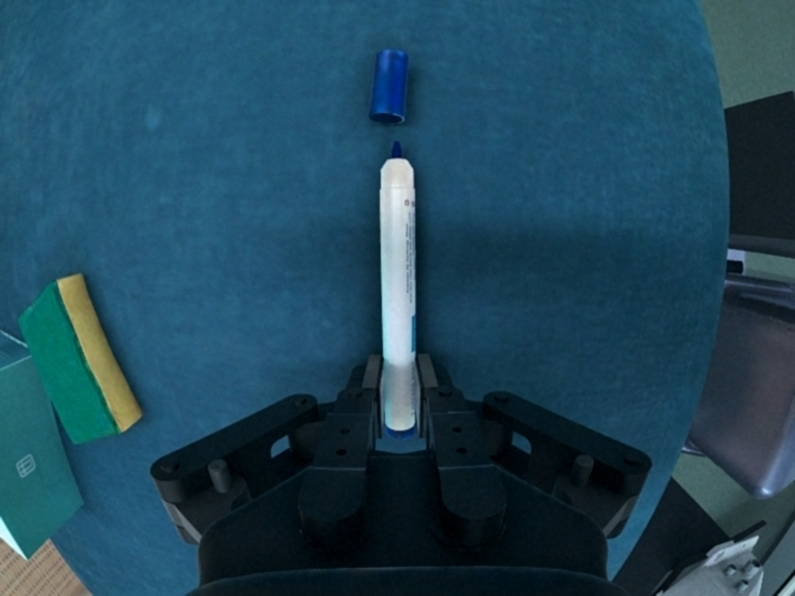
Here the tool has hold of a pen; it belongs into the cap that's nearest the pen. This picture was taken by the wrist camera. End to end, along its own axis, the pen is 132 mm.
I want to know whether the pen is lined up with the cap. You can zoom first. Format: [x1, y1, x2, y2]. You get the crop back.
[340, 80, 460, 200]
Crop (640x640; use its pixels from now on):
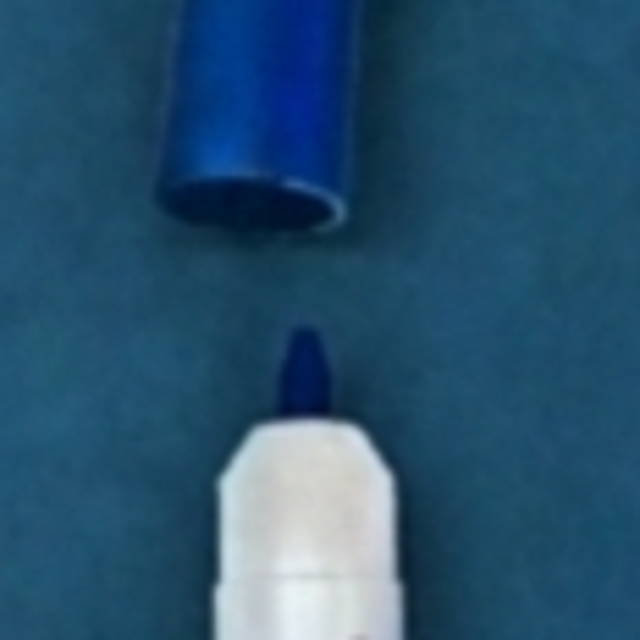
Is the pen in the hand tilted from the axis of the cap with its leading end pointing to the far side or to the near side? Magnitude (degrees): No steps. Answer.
1° to the near side
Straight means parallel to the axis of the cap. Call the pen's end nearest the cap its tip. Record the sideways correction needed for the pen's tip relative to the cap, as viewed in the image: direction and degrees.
Right, 5°
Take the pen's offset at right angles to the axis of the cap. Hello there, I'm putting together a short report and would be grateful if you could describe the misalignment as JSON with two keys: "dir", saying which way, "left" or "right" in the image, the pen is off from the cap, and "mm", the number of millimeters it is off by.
{"dir": "right", "mm": 5.1}
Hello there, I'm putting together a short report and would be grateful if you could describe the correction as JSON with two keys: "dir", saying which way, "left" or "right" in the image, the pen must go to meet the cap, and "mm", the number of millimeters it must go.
{"dir": "left", "mm": 5.1}
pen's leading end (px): [304, 330]
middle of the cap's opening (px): [248, 207]
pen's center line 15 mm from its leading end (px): [307, 519]
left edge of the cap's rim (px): [160, 201]
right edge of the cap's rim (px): [337, 215]
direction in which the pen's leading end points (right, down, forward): [-0.01, -0.98, -0.21]
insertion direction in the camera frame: [0.08, -0.98, -0.19]
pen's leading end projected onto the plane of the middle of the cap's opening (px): [315, 210]
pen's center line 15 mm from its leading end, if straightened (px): [288, 518]
